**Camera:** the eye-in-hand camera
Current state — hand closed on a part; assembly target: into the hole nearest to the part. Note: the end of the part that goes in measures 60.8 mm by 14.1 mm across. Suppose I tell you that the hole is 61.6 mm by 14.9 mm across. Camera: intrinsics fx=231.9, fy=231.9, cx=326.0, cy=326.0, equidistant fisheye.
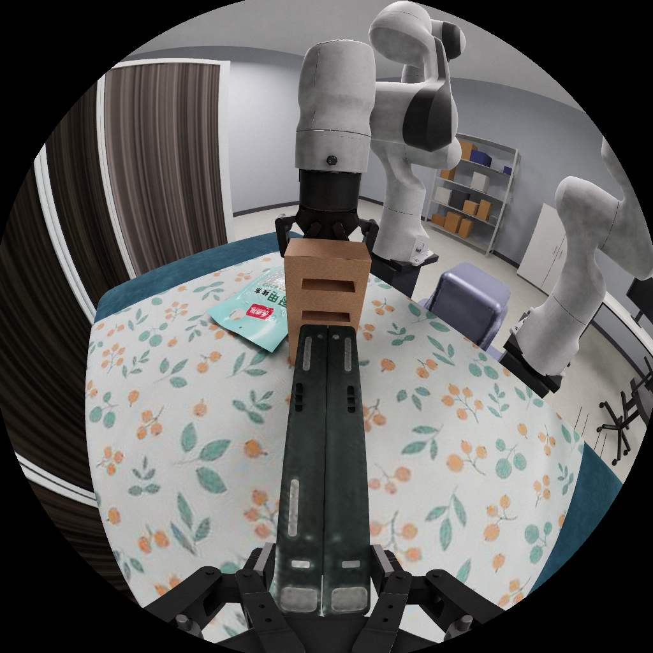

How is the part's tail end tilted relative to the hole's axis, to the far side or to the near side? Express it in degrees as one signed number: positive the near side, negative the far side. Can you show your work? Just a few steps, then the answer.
Leading end at (327, 329)
50 mm back along its center line: (326, 363)
If it were straight, that would be at (327, 364)
The difference has a component of 0.3 px to the near side
At about 0.63 px/mm, that's 0.3 / 0.63 = 0.5 mm
Its tail end leans asin(0.5 / 50) = 1° that way, so its leading end points to the far side
Answer: 1
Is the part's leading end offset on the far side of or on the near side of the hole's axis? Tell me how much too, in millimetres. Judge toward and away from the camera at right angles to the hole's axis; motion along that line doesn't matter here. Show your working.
Leading end at (327, 329), hole at (326, 316)
Gap along the axis ≈ 25.7 mm
Pushed straight in, it lands at (327, 315)
Its miss has a component of 1.2 px to the near side
Scale that way ≈ 0.63 px/mm
Offset = 1.2 / 0.63 = 1.9 mm
Answer: 1.9 mm to the near side
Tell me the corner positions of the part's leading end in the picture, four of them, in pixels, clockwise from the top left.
(303, 324), (352, 326), (351, 334), (303, 332)
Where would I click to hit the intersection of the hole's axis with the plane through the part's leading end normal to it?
(325, 330)
